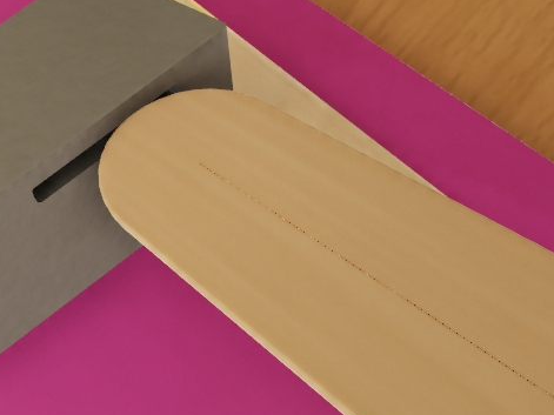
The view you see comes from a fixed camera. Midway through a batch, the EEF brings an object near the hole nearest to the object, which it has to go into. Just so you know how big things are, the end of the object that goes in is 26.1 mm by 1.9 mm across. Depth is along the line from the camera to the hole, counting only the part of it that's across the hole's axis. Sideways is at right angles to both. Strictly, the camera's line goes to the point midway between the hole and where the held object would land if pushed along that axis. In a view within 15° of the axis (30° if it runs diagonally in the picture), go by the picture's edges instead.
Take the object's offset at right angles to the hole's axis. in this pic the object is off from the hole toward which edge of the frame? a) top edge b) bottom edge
a
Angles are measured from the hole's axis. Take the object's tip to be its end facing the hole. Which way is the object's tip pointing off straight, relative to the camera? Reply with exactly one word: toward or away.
toward
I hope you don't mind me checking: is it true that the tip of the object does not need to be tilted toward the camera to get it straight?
Yes
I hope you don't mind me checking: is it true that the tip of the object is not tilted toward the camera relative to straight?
No
